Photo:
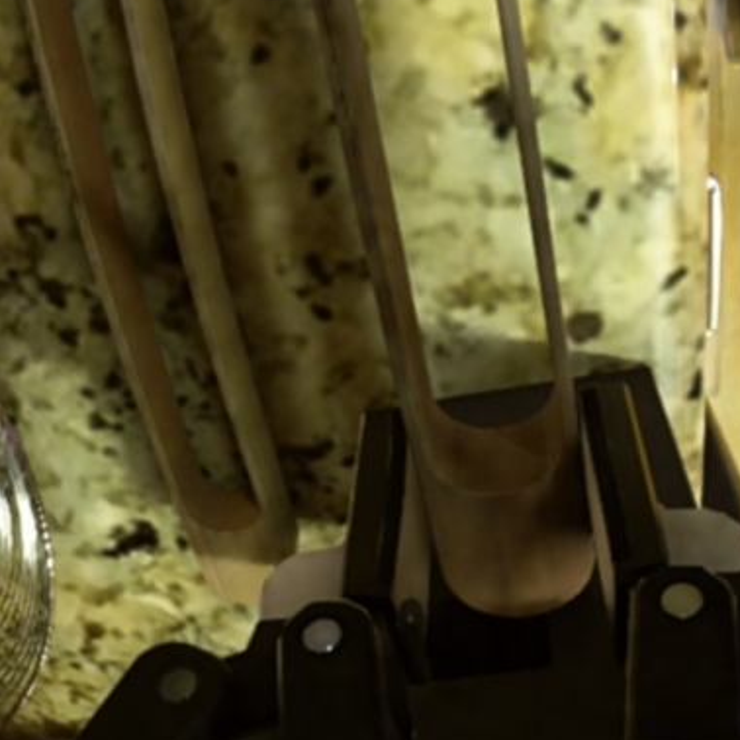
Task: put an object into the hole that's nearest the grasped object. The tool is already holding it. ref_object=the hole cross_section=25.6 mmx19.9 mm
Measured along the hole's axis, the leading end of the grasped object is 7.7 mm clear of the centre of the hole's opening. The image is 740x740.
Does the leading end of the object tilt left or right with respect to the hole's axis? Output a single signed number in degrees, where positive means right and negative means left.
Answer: -1
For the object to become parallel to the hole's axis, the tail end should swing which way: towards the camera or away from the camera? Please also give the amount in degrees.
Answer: 1° towards
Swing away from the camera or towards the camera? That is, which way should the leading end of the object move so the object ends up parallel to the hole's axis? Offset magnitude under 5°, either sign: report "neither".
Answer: neither
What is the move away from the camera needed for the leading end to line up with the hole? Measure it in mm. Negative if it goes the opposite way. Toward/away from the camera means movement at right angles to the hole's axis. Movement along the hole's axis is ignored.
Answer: -2.7
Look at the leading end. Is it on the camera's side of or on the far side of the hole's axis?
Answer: far side
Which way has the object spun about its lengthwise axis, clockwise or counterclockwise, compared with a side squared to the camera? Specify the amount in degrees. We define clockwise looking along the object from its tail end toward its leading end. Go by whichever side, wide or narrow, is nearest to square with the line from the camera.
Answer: 5° clockwise
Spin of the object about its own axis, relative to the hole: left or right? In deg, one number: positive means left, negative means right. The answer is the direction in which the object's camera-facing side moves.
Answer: +1
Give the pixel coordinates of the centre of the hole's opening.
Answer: (476, 633)
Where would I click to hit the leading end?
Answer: (525, 580)
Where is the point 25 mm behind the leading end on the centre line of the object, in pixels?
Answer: (503, 466)
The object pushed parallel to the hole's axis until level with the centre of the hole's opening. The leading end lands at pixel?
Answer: (531, 610)
